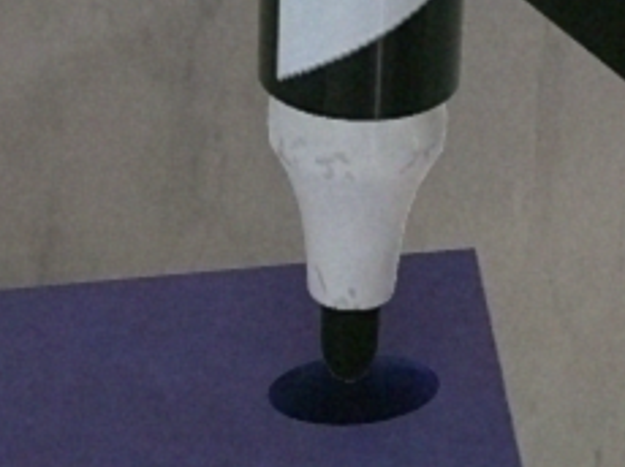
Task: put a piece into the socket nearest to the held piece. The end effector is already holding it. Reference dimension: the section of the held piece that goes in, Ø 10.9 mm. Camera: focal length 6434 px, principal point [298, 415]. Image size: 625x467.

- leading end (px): [347, 379]
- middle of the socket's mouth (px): [353, 389]
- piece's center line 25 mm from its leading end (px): [358, 87]
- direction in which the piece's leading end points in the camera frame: [-0.03, 0.87, 0.49]
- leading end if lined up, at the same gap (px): [352, 378]
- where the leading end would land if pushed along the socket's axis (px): [348, 390]
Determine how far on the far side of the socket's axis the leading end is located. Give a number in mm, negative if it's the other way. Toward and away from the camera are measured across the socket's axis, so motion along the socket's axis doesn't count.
0
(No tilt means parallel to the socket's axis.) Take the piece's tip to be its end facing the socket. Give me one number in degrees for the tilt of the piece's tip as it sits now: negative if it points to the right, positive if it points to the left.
+6°
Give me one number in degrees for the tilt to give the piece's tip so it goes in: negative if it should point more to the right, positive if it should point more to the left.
-6°
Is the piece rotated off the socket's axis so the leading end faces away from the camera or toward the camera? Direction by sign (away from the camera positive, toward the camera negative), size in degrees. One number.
+5
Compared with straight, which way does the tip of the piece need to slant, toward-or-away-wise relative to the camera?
Toward the camera
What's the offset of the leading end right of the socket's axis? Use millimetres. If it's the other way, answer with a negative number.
0
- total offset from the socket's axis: 0 mm
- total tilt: 8 degrees
